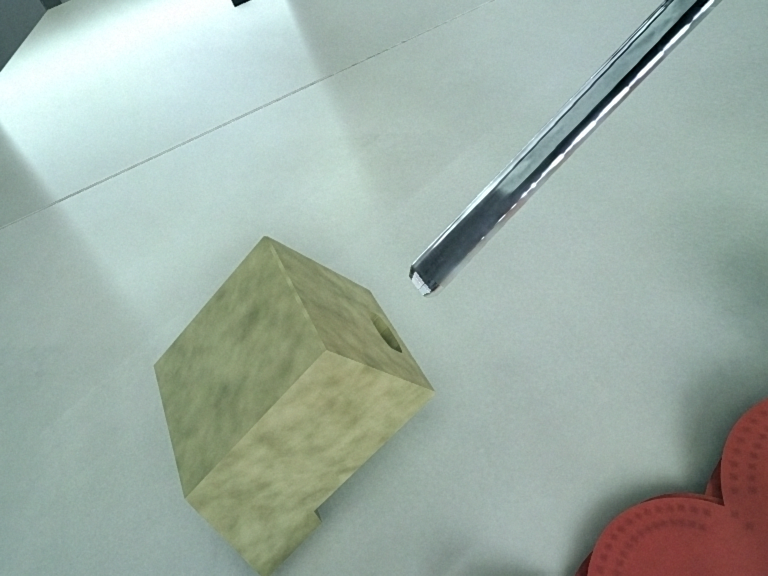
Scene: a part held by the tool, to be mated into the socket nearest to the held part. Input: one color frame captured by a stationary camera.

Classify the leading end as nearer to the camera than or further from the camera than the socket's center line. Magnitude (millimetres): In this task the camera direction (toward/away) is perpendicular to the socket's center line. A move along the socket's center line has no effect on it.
nearer, 0.8 mm
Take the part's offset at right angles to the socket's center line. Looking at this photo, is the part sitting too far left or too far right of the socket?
It's sitting too far left.
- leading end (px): (417, 286)
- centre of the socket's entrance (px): (384, 331)
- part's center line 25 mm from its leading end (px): (493, 208)
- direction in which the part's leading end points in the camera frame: [-0.67, 0.70, 0.25]
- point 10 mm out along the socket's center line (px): (412, 302)
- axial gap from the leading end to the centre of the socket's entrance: 13.8 mm
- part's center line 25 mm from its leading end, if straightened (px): (493, 208)
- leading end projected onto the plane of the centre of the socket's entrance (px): (378, 326)
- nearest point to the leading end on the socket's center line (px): (423, 290)
